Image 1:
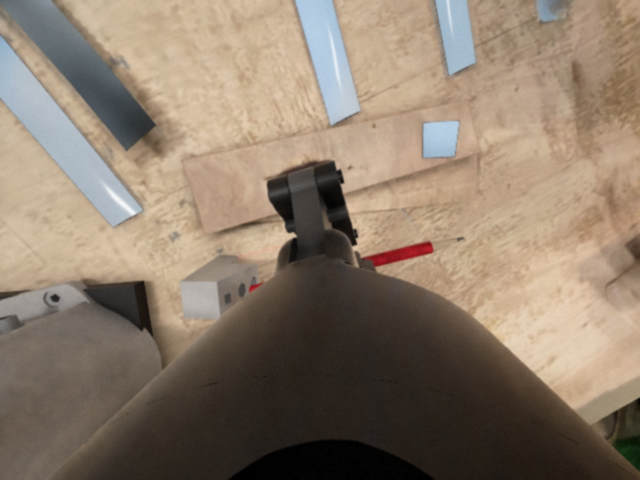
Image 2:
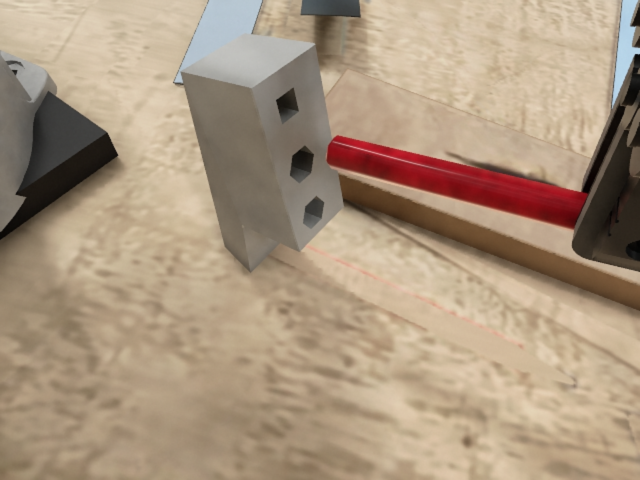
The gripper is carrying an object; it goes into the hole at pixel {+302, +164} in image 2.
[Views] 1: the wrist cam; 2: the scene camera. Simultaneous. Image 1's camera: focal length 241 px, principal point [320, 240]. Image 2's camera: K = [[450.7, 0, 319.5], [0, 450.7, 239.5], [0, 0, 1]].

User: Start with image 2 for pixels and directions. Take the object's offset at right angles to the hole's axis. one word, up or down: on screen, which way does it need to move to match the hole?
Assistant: down
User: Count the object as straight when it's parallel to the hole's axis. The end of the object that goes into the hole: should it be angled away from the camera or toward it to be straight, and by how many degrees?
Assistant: Away from the camera, 14°
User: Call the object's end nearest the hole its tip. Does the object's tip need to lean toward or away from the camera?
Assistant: It needs to lean away from the camera.
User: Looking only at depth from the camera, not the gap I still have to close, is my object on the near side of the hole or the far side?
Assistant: It's on the near side.
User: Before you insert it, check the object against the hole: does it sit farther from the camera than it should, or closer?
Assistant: Closer
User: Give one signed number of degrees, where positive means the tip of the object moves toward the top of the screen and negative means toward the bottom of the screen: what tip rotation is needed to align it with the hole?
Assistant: 3
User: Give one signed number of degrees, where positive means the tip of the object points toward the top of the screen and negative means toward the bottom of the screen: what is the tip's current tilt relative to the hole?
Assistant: -3
